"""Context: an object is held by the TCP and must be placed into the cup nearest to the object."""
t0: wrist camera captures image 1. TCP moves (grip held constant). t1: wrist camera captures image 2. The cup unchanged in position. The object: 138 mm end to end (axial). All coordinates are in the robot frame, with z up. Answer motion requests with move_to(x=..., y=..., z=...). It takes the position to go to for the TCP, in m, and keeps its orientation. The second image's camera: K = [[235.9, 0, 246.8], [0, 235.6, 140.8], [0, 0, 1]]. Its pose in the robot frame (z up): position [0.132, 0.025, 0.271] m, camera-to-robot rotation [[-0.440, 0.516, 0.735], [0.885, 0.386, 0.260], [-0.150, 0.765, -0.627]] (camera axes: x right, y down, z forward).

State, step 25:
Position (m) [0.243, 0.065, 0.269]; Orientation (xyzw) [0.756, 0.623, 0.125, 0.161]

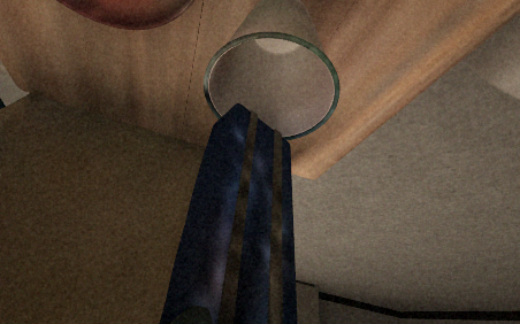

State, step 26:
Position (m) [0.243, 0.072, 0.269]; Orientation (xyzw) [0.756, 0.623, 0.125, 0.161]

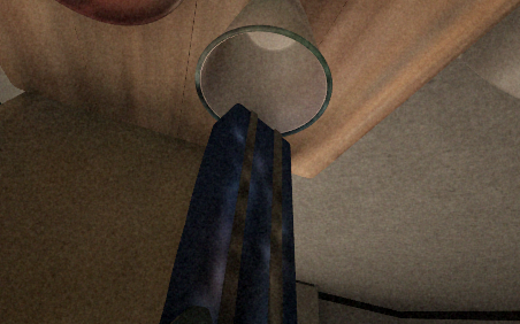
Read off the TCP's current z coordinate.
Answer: 0.269 m
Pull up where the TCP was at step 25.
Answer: [0.243, 0.065, 0.269]
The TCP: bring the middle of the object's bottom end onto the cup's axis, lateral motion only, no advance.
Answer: move_to(x=0.223, y=0.065, z=0.269)
